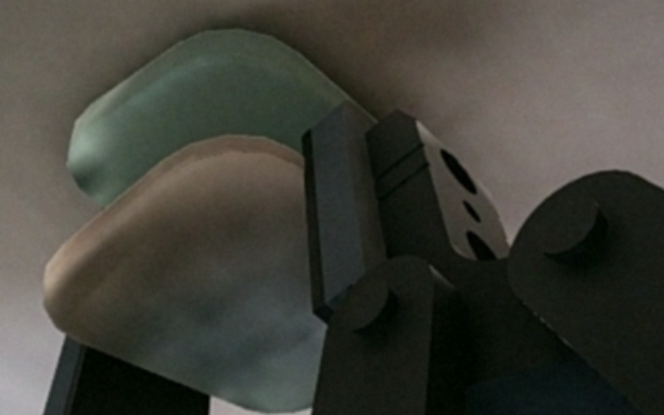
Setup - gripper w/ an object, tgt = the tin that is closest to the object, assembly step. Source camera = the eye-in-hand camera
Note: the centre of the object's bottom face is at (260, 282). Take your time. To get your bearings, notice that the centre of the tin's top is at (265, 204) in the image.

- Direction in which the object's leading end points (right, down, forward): [-0.19, -0.67, 0.72]
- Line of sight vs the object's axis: 51 degrees
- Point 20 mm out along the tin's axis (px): (256, 324)
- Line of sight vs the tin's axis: 51 degrees
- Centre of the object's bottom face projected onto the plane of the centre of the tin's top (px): (265, 207)
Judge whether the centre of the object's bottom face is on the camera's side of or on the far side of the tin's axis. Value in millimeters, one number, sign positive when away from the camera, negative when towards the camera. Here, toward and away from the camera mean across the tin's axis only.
+0.7
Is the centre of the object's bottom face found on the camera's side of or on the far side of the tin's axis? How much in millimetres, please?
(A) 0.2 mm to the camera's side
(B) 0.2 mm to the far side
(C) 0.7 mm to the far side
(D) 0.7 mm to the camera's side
C
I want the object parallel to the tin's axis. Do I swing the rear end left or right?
Left
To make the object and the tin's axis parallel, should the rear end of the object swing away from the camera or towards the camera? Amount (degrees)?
6 degrees away
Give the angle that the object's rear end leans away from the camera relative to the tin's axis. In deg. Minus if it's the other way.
-6
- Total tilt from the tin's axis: 15 degrees
